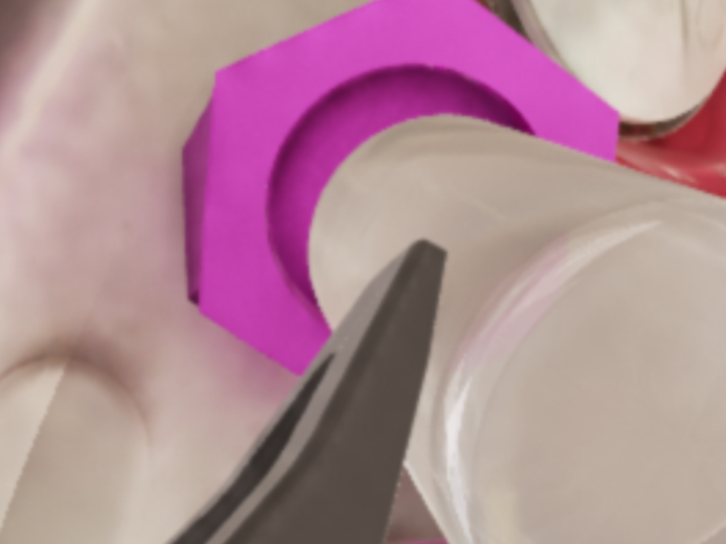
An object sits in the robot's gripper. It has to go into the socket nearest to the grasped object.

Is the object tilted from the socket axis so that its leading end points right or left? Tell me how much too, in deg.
0°
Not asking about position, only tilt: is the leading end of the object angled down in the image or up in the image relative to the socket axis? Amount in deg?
0°
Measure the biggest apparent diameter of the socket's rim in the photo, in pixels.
292 px
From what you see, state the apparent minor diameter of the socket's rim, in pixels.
284 px
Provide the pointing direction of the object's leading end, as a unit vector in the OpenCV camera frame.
[-0.25, -0.05, 0.97]
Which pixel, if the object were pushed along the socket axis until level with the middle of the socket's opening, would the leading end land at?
(443, 248)
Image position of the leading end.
(444, 250)
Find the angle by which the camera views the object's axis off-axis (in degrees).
16°
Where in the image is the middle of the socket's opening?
(413, 212)
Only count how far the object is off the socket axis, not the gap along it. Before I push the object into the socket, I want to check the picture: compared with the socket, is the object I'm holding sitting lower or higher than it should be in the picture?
lower
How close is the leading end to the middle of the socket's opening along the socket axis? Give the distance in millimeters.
Hard to tell from nearly end-on: about 0 to 15 mm. A look from the side would settle it.
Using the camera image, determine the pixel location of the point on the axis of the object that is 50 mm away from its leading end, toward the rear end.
(498, 308)
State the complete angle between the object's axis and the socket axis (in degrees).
1°
